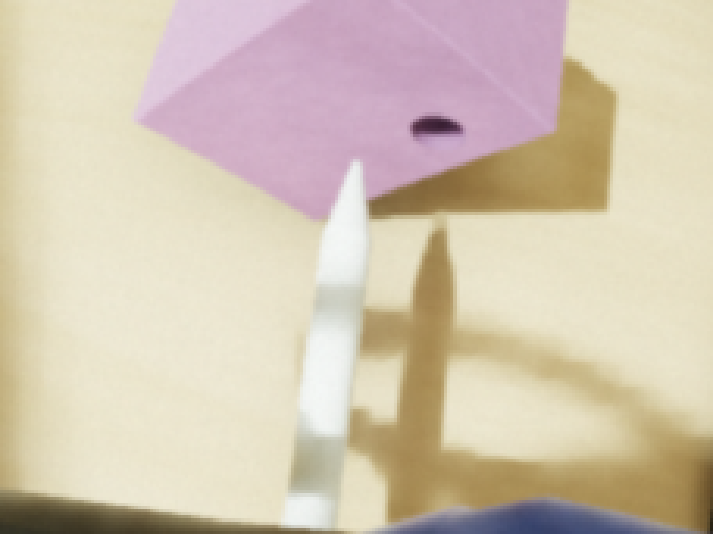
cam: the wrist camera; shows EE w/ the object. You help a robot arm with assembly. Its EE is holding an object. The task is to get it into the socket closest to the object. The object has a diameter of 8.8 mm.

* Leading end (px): (357, 162)
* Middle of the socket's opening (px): (438, 133)
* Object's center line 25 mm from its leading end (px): (342, 278)
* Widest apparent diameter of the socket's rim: 57 px
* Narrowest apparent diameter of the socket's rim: 32 px
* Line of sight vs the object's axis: 57°
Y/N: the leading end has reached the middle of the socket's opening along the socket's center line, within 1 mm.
No
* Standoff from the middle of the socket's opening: 10 mm
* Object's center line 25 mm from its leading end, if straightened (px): (331, 275)
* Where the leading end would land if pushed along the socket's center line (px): (366, 120)
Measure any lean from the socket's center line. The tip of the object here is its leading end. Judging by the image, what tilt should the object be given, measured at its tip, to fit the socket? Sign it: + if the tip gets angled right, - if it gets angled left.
4°
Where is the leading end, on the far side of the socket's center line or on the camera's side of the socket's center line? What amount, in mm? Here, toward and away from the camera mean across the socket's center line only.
1 mm to the far side
